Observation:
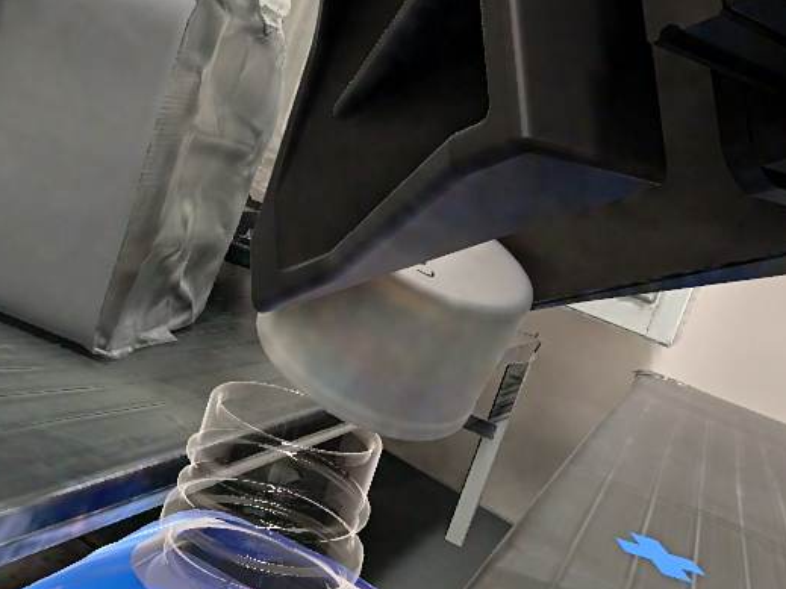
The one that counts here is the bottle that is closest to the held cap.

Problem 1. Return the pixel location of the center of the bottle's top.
(298, 415)
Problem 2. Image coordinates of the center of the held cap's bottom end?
(365, 359)
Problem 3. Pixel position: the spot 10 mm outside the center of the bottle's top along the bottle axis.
(315, 364)
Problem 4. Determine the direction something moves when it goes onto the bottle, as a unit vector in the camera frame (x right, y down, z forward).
[-0.32, 0.94, 0.14]
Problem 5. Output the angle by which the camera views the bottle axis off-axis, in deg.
73
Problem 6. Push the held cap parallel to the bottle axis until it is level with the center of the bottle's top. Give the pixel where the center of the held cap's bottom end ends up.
(337, 439)
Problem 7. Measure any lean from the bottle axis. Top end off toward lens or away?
toward
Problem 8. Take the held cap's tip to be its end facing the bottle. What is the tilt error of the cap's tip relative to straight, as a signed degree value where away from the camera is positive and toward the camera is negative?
+18°
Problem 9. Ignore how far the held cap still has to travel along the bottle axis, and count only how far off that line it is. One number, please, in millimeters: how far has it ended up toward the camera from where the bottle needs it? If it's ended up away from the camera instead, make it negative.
+6.5 mm
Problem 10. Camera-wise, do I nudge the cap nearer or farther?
farther
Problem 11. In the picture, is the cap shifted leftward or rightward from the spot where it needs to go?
It's shifted rightward.
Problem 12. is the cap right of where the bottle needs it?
yes
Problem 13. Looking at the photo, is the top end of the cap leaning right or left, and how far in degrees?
Right, 8°
